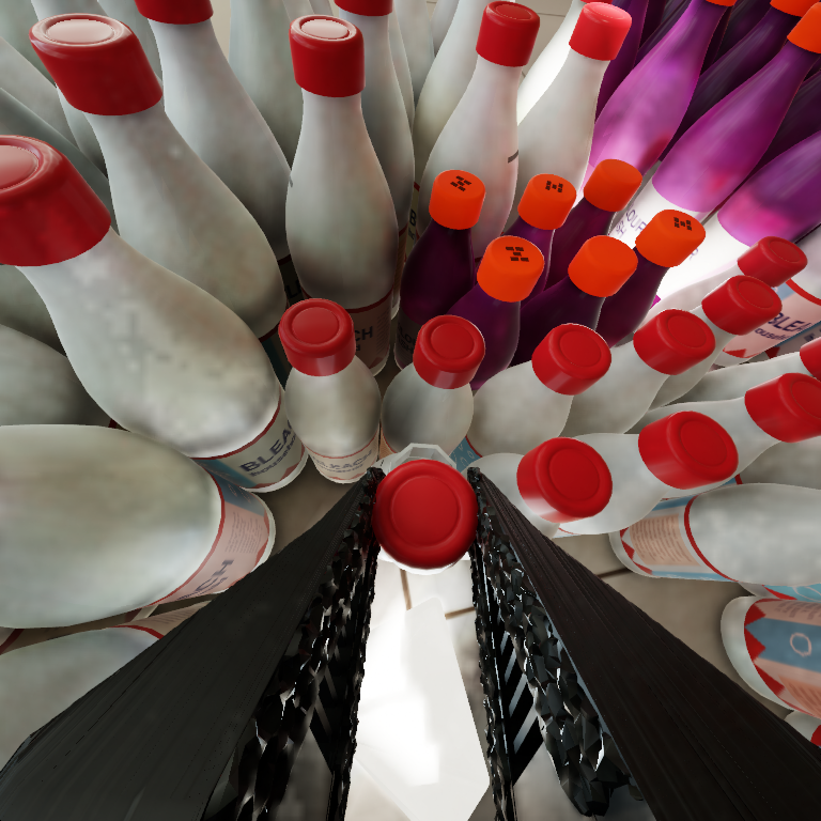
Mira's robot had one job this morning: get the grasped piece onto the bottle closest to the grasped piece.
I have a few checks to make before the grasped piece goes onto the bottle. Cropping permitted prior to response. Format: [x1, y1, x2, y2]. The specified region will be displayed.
[230, 360, 570, 700]
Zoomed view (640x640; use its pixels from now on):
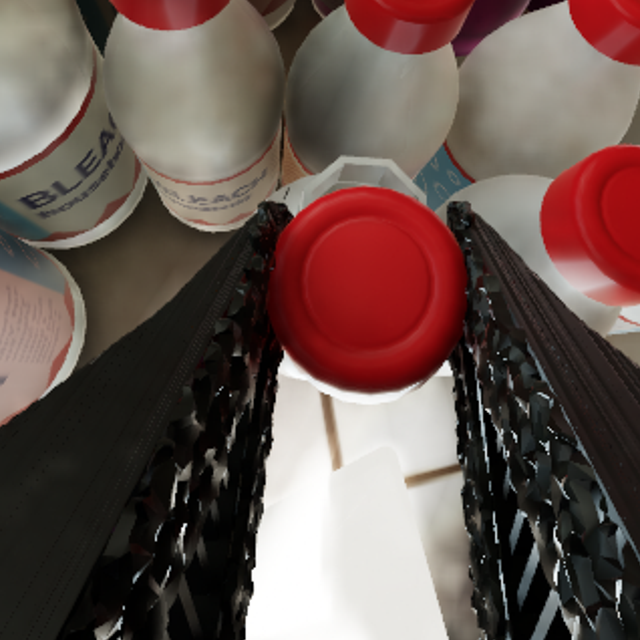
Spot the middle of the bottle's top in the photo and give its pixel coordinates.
[365, 217]
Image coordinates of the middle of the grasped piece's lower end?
[366, 300]
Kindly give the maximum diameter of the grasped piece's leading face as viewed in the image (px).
194
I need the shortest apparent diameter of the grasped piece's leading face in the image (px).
186
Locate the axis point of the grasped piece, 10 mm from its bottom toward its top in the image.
[367, 285]
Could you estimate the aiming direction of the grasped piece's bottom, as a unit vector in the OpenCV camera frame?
[0.03, 0.50, 0.86]
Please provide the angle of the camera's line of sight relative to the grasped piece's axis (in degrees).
11.2
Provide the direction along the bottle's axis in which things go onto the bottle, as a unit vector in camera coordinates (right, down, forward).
[-0.11, 0.42, 0.90]
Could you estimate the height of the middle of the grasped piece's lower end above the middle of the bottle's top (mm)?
5.5
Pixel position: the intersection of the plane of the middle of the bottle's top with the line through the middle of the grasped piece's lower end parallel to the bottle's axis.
[361, 303]
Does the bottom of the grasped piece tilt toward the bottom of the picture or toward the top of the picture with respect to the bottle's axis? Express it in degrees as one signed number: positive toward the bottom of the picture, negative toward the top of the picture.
+5.0
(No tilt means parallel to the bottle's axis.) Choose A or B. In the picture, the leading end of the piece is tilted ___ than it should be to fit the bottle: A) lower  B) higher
A
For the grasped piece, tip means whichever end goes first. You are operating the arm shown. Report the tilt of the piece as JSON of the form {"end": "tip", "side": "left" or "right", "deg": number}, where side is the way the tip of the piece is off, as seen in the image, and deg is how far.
{"end": "tip", "side": "right", "deg": 8.0}
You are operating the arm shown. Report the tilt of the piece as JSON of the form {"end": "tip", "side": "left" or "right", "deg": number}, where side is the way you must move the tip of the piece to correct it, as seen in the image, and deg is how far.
{"end": "tip", "side": "left", "deg": 8.0}
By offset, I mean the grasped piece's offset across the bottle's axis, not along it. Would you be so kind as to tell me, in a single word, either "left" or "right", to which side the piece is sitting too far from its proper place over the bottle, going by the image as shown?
left
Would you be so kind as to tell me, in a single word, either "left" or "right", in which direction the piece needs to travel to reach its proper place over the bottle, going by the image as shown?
right
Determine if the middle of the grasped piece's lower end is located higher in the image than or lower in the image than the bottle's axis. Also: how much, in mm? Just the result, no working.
14.5 mm lower
